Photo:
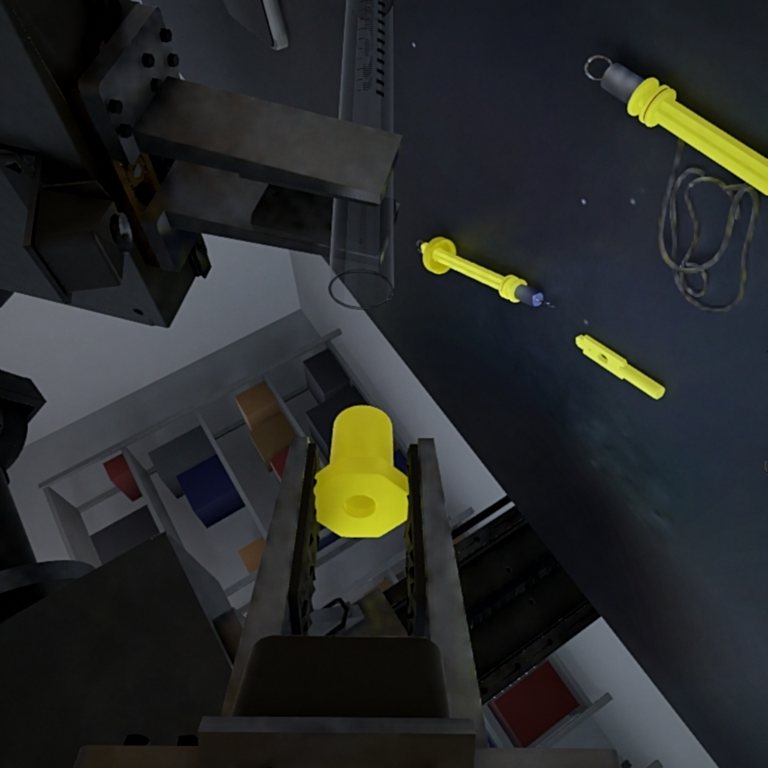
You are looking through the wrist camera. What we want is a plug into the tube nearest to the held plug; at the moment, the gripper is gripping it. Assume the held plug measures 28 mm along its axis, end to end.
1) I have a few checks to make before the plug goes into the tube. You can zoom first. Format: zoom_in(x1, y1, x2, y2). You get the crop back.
zoom_in(130, 230, 530, 630)
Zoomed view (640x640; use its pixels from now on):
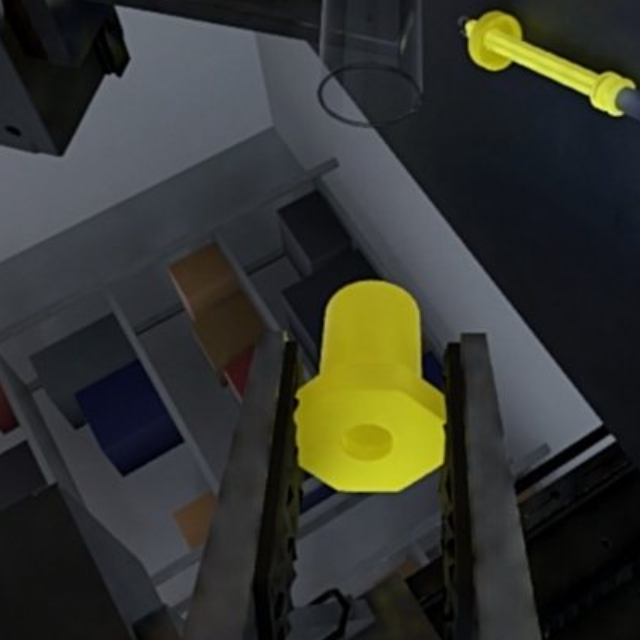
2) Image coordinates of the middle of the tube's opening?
(369, 98)
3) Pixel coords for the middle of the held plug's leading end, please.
(372, 315)
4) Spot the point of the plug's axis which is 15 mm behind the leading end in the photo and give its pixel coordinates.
(370, 378)
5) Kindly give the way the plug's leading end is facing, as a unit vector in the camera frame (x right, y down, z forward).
[0.00, -0.62, 0.79]
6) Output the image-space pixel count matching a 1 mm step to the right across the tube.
5.6
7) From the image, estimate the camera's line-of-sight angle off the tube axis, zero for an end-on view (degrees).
54 degrees
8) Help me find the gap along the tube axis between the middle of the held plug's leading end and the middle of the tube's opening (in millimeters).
38 mm
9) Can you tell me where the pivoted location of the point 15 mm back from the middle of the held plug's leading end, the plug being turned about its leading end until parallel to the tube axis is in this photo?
(370, 398)
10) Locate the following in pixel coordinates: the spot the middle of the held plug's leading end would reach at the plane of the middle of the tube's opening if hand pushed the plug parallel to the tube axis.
(377, 131)
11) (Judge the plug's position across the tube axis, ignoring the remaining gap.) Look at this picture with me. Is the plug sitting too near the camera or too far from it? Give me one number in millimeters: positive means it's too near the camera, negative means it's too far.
-10 mm
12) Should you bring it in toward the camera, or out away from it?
In toward the camera
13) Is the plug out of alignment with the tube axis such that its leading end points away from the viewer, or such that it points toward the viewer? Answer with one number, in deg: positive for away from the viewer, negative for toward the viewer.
+24
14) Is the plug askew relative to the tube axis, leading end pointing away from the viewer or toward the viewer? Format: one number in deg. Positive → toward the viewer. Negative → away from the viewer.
-24
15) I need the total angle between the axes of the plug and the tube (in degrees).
24 degrees
